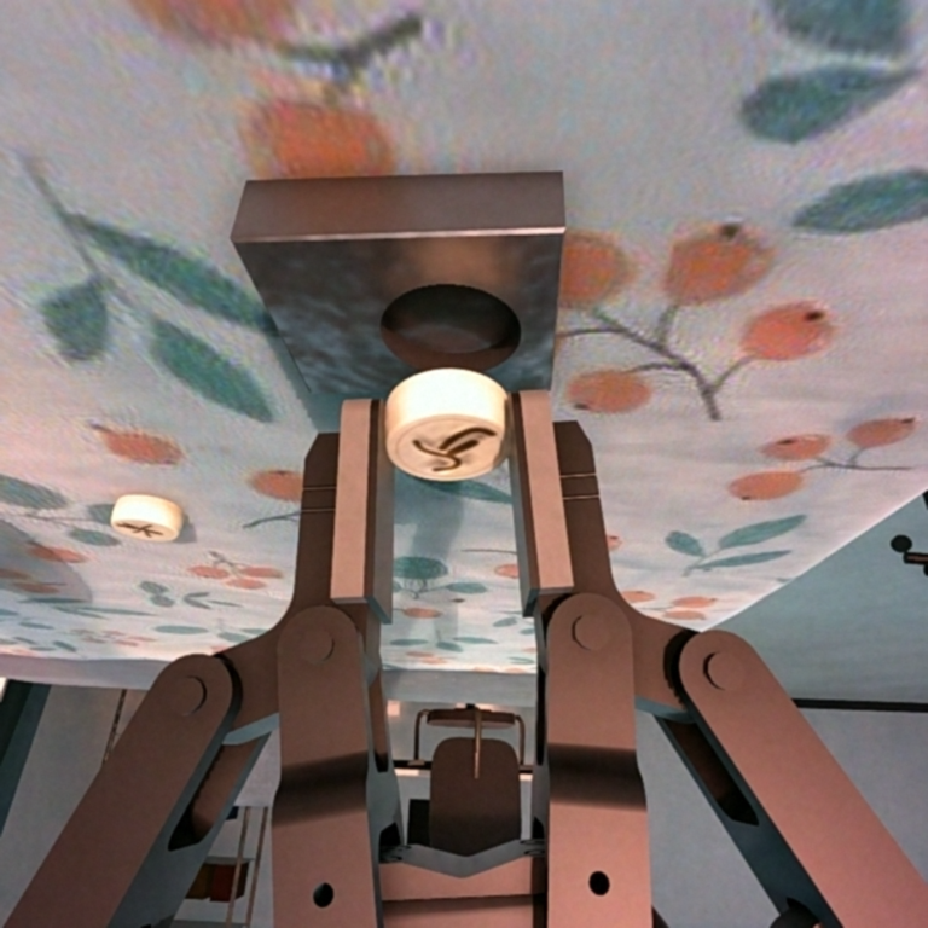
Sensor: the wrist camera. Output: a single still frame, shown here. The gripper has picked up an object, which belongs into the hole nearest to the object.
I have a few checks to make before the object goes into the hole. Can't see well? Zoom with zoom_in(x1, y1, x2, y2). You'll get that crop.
zoom_in(300, 230, 620, 550)
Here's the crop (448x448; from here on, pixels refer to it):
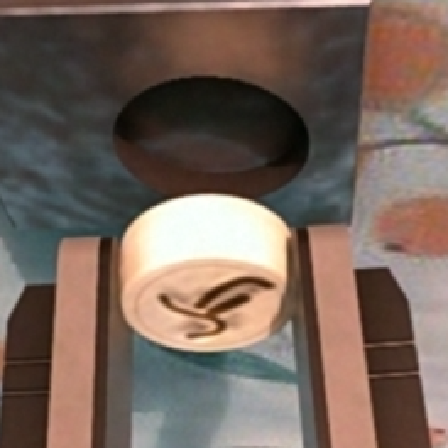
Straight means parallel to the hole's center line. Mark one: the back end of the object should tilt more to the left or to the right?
left
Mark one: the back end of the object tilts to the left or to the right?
right
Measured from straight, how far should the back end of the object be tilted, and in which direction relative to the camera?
5°, away from the camera
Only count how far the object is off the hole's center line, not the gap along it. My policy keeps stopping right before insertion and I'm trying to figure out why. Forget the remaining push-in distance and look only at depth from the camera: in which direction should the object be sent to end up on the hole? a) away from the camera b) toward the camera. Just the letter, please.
b
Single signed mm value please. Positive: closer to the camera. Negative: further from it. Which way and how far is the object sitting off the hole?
-7.3
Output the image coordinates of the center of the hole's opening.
(211, 146)
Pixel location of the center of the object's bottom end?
(207, 248)
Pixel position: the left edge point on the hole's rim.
(112, 140)
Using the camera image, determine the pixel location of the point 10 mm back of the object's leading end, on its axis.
(209, 307)
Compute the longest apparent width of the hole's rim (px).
197 px
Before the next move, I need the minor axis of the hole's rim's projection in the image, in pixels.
127 px
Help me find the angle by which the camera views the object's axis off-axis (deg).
53 degrees
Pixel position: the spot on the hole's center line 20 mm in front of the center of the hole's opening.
(203, 268)
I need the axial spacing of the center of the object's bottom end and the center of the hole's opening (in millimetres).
12.4 mm
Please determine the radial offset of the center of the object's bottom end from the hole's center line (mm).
7.3 mm
